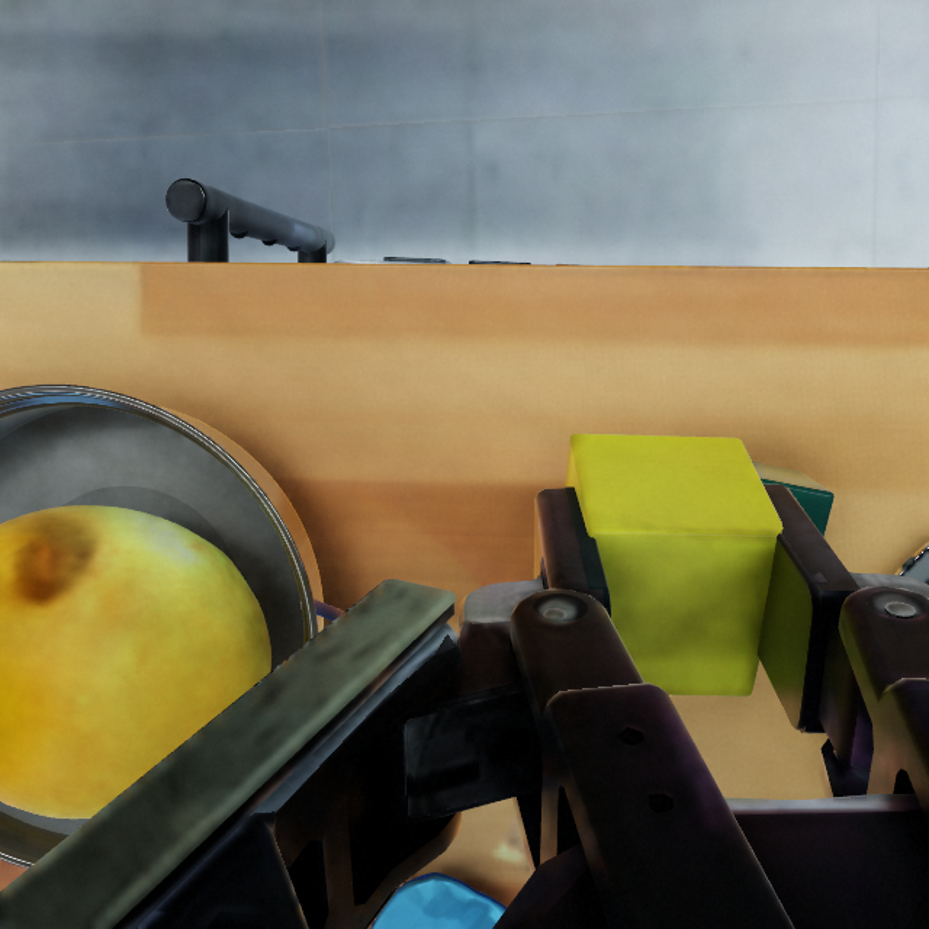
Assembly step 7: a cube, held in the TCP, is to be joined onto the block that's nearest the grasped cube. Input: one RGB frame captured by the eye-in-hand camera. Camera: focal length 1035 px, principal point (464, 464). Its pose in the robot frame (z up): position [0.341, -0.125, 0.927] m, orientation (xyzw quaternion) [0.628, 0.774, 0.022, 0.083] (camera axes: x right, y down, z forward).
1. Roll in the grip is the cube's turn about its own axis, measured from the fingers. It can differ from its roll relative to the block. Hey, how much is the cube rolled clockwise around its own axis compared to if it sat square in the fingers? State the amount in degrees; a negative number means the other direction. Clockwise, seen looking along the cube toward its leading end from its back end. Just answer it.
+3

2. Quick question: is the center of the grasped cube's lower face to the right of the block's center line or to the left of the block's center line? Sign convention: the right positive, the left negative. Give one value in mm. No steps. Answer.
-17

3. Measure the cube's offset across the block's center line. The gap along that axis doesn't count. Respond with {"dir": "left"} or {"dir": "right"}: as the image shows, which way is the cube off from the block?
{"dir": "left"}

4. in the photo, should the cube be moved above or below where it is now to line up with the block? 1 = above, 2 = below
2

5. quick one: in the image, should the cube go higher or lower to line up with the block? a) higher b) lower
b

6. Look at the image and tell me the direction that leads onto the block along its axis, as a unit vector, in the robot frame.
[0.00, 0.00, -1.00]

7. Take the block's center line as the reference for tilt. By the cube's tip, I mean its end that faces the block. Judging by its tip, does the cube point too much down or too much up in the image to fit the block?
up

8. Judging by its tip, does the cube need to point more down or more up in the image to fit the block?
down

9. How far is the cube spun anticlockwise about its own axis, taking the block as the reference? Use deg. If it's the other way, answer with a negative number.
+8

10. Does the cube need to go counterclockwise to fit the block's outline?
No

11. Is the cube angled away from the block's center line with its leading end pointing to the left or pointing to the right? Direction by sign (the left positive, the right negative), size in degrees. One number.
+6

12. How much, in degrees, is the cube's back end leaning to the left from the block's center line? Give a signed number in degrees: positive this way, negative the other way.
-6

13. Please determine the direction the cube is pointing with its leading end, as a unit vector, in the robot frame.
[-0.36, -0.18, -0.92]

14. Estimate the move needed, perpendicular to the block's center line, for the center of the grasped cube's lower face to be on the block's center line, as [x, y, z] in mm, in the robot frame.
[5.8, 18.6, 0.0]

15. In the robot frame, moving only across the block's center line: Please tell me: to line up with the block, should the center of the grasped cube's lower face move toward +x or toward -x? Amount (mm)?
+x, 6 mm
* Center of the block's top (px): (734, 556)
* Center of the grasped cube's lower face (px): (644, 512)
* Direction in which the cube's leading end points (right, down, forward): [-0.01, -0.51, 0.86]
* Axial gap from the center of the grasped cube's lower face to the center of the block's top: 9 mm
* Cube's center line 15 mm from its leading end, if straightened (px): (651, 529)
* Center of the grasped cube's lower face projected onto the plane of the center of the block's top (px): (640, 503)
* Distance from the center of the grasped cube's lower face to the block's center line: 19 mm
